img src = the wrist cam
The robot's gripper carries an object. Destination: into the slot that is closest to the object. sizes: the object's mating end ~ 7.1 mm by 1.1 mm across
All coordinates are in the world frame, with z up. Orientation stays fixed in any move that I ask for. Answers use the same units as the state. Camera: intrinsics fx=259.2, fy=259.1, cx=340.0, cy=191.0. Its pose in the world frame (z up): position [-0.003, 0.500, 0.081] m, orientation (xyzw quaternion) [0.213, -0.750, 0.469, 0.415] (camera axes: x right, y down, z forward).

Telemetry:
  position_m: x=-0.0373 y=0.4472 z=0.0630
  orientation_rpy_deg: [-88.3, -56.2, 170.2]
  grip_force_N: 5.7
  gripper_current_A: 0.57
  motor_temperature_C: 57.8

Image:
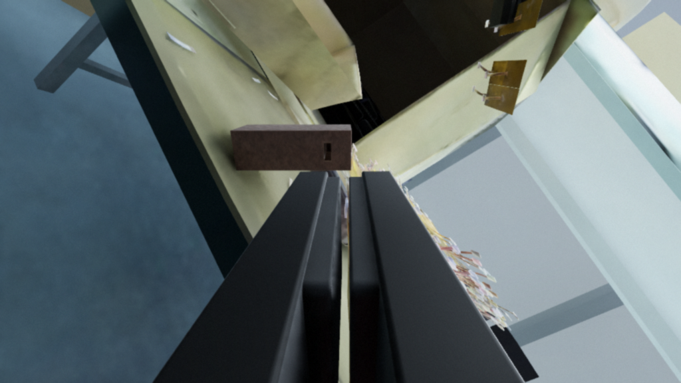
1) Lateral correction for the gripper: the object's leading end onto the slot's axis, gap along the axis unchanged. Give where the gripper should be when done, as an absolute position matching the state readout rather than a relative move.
x=-0.0191 y=0.4446 z=0.0624
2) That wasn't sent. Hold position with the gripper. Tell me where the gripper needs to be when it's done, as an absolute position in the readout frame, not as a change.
x=-0.0373 y=0.4472 z=0.0630
